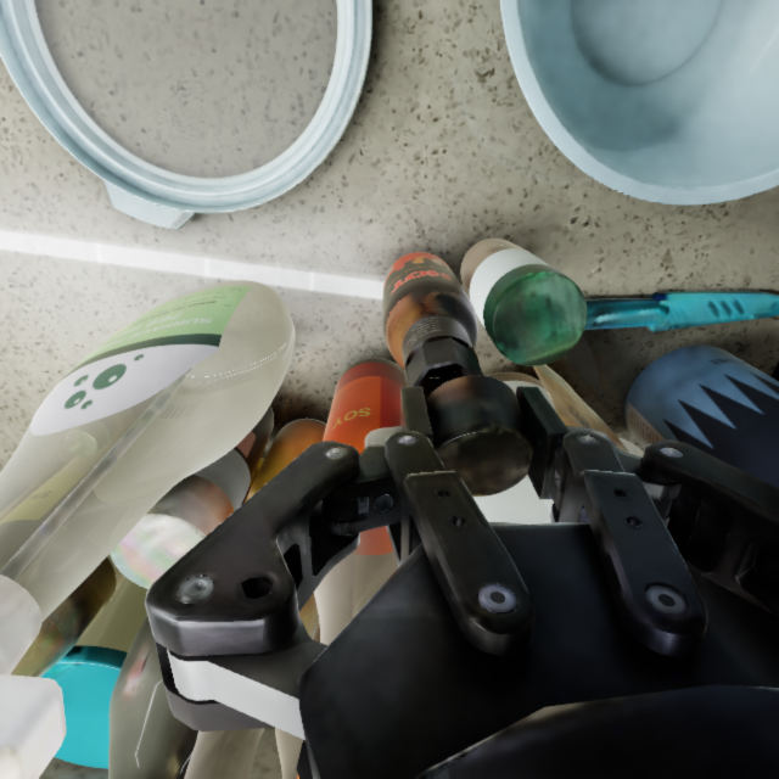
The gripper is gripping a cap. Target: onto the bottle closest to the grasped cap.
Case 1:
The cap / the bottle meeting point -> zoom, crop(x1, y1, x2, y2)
crop(360, 310, 550, 500)
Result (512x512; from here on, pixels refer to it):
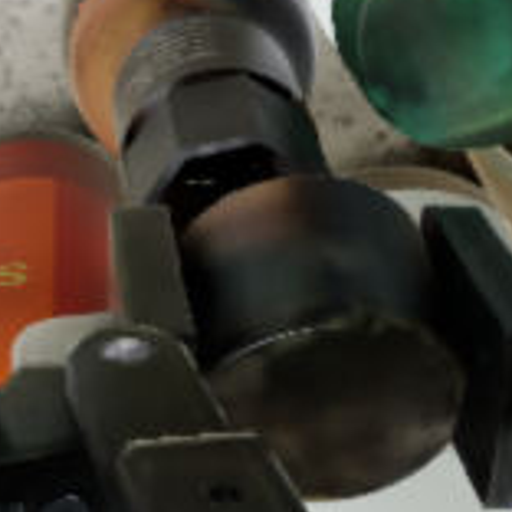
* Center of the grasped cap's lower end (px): (294, 273)
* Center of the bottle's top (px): (239, 229)
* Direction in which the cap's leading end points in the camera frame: [-0.01, -0.66, 0.75]
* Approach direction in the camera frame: [-0.01, -0.44, 0.90]
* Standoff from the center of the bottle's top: 5 mm
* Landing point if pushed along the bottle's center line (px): (288, 254)
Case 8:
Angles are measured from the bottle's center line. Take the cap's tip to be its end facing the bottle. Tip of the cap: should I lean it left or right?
Left.
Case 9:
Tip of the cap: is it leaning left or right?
Right.
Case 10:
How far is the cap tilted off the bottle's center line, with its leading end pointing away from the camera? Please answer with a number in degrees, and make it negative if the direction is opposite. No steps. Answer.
-15
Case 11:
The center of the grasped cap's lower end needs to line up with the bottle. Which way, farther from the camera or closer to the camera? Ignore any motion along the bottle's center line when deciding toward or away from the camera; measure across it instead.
Closer
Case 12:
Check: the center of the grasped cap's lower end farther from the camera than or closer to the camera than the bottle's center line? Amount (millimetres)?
6 mm farther
